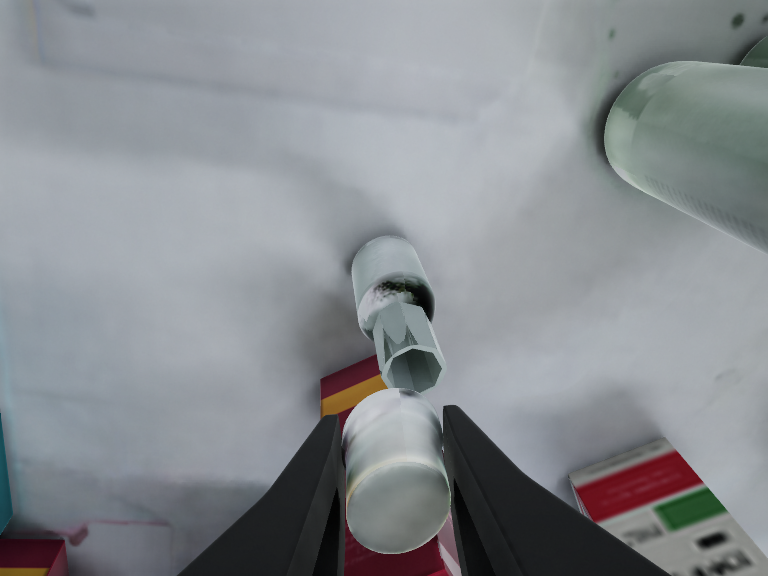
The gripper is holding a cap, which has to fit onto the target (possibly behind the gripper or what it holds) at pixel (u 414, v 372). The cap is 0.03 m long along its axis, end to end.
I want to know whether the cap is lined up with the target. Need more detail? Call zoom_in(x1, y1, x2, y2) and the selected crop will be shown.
zoom_in(210, 206, 580, 576)
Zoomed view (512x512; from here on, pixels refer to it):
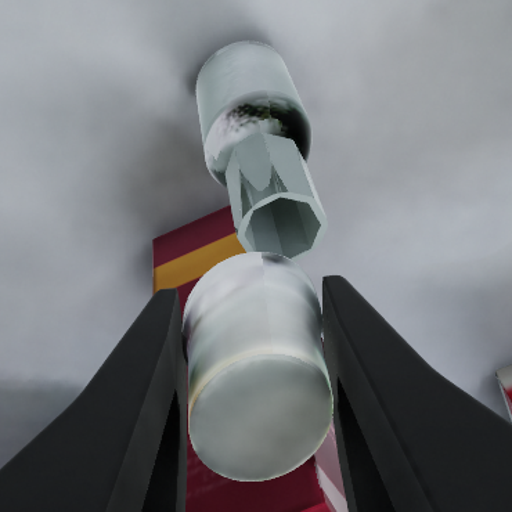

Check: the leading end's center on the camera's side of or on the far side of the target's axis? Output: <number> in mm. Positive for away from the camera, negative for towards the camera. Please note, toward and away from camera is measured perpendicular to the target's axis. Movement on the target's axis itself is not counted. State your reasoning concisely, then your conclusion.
Leading end at [249, 312], target at [282, 229]
Gap along the axis ≈ 22.3 mm
Pushed straight on, it lands at [235, 232]
Its miss has a component of 7.7 px towards the camera
Scale that way ≈ 4.41 px/mm
Offset = 7.7 / 4.41 = 1.7 mm
Final answer: -1.7

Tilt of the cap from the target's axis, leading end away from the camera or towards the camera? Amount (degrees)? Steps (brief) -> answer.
Leading end at [249, 312]
20 mm back along its center line: [256, 378]
If it were straight, that would be at [267, 409]
The difference has a component of 28.8 px towards the camera
At about 5.41 px/mm, that's 28.8 / 5.41 = 5.3 mm
Its tail end leans asin(5.3 / 20) = 15° that way, so its leading end points away from the camera
Final answer: away, 15°

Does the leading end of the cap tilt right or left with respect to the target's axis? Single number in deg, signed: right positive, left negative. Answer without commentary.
1

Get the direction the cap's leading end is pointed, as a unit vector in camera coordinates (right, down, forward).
[-0.03, -0.19, 0.98]

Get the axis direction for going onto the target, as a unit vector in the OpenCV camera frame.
[-0.11, -0.43, 0.90]
